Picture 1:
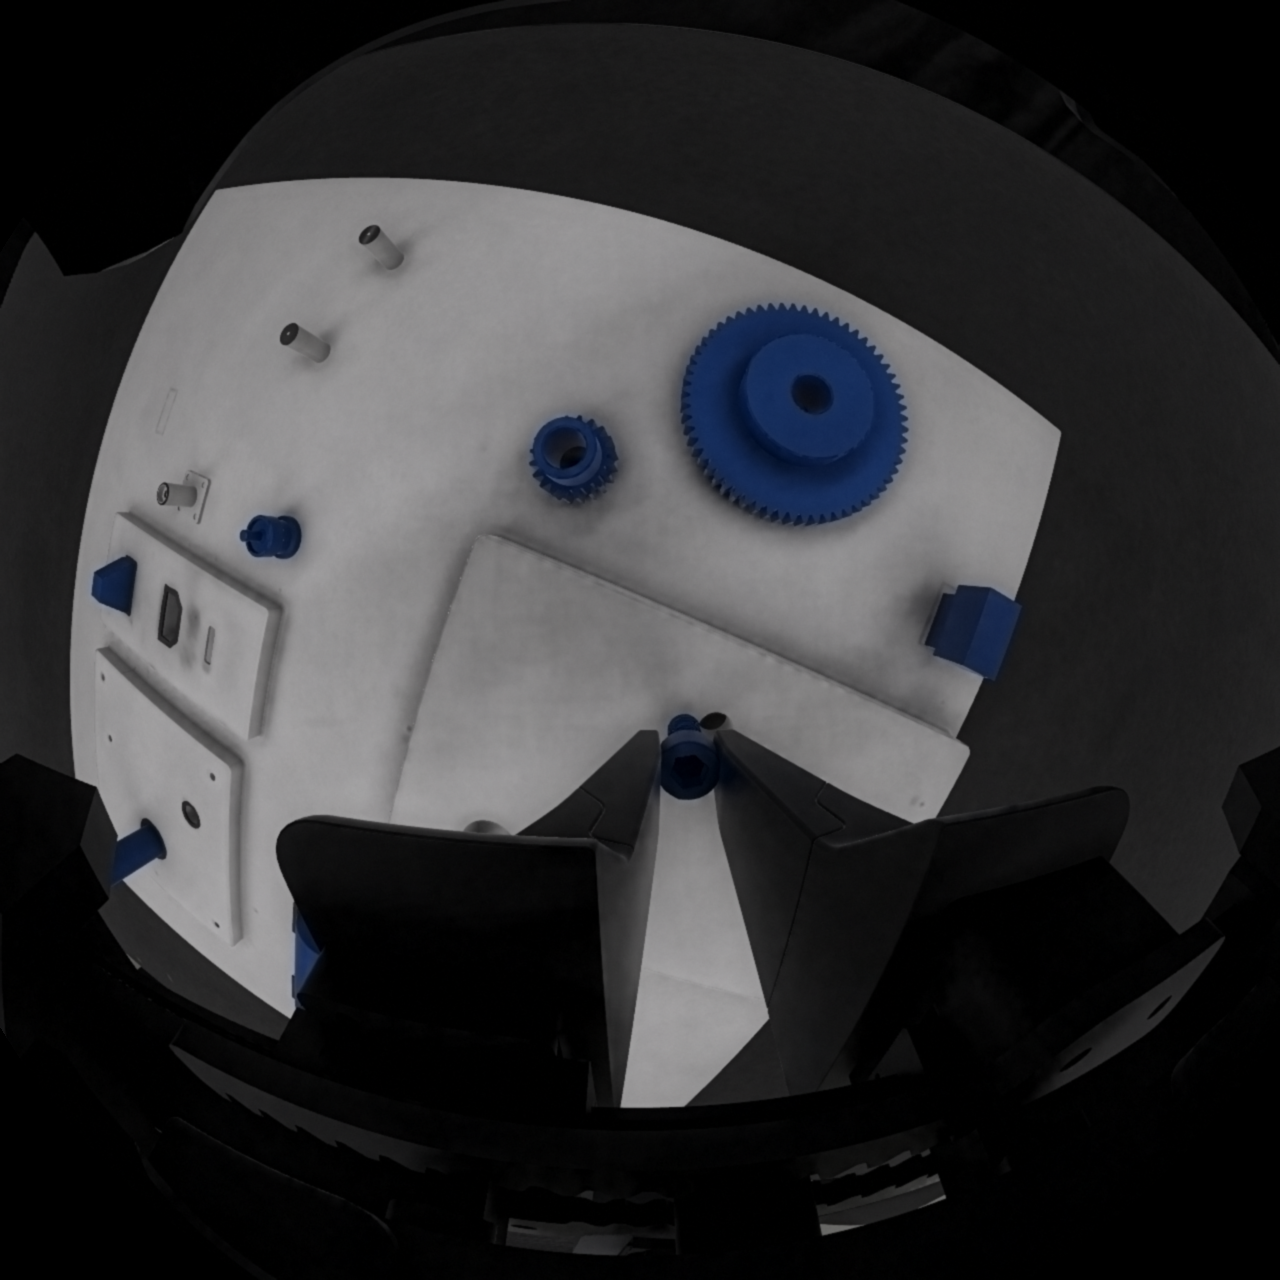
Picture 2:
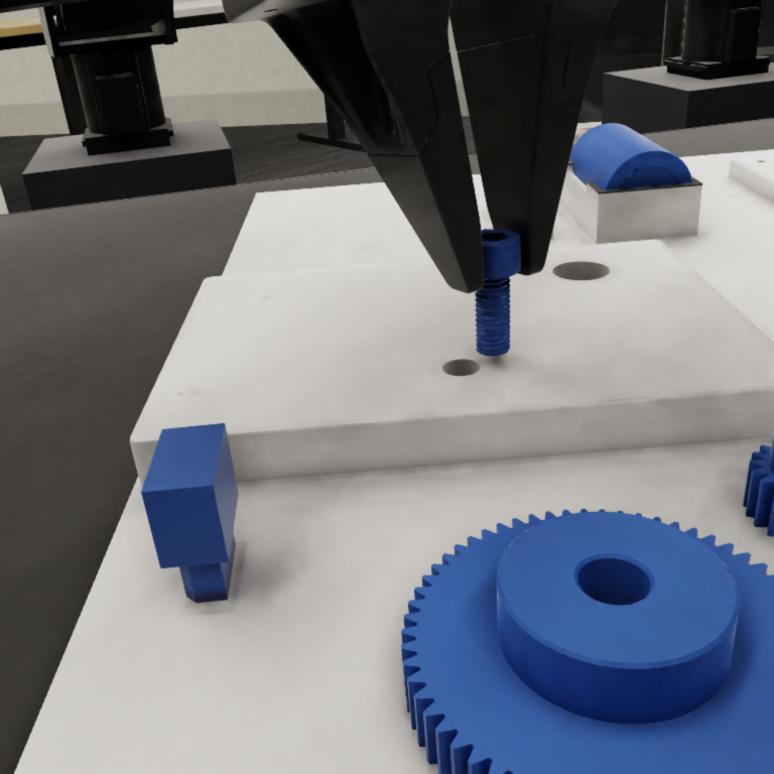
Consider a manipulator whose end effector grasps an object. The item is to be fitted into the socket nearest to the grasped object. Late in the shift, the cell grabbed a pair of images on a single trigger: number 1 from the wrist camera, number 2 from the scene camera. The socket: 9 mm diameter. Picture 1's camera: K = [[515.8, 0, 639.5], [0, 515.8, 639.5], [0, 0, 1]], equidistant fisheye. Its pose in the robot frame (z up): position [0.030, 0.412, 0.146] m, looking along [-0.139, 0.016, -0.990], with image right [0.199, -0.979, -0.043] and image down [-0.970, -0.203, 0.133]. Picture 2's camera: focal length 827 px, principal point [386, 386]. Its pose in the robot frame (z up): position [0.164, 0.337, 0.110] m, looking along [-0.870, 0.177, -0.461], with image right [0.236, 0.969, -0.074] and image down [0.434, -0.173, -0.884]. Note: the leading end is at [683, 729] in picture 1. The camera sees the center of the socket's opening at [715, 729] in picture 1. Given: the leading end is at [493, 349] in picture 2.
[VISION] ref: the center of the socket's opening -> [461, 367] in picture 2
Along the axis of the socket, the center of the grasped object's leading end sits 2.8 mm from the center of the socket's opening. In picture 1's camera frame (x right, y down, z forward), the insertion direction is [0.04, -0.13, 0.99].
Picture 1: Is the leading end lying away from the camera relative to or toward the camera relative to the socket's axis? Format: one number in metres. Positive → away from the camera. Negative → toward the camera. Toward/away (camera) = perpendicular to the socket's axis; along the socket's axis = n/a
-0.0030

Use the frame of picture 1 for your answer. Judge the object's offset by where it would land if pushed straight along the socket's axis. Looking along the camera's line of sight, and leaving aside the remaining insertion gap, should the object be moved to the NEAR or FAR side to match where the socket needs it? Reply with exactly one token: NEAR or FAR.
FAR
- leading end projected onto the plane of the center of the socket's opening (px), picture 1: [683, 725]
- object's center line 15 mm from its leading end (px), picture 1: [686, 749]

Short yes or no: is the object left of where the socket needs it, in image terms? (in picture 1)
Yes
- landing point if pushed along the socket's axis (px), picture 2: [493, 360]
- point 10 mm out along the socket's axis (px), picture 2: [460, 328]
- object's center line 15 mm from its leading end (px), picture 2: [492, 291]
